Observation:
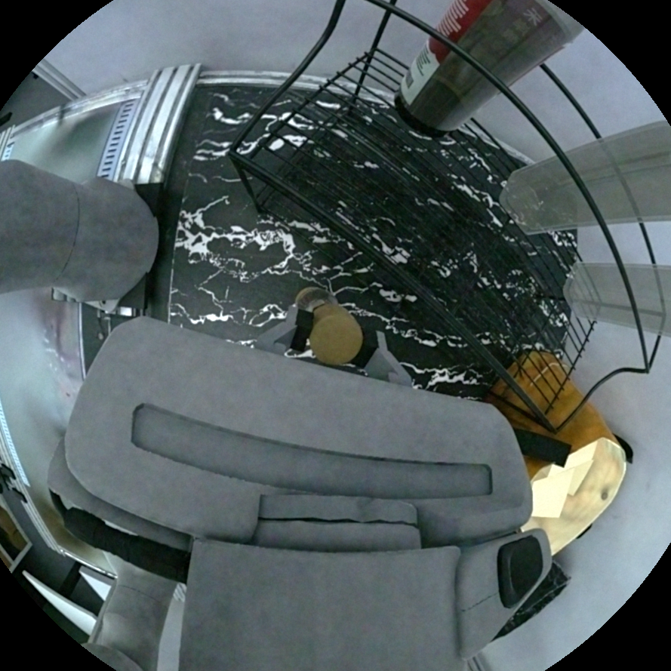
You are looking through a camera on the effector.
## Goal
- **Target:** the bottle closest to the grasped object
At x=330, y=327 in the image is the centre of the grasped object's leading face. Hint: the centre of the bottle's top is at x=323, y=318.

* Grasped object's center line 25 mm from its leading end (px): x=336, y=339
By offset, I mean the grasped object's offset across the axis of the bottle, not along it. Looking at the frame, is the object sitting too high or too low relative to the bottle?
Too low
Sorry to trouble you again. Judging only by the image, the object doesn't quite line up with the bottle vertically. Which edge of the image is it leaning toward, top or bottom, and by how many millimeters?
Bottom, 2.3 mm
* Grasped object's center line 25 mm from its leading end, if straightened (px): x=336, y=334
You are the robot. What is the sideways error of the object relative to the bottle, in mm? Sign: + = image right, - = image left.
+1.7 mm
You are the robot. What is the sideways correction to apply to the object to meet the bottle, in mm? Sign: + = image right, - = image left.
-1.7 mm
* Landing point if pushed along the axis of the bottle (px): x=326, y=321
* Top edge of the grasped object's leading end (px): x=330, y=303
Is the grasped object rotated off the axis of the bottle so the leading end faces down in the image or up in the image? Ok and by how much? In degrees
Up, 7°
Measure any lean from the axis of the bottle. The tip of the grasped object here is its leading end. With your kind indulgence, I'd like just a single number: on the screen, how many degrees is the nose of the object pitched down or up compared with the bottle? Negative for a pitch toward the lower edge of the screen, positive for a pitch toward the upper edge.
+7°
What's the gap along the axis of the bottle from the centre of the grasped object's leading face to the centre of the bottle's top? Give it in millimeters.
Can't tell exactly from nearly end-on: probably 20 to 41 mm. A side view would settle it.
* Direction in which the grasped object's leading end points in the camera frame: [-0.13, -0.30, 0.95]
